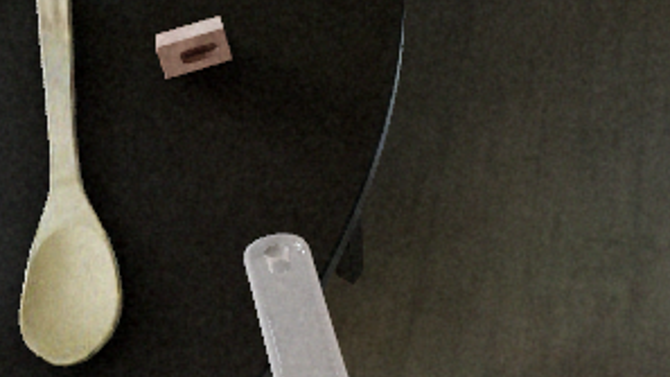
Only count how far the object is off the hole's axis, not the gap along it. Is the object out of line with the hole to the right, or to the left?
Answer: right
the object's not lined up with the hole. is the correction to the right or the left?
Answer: to the left
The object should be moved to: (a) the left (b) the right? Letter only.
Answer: a
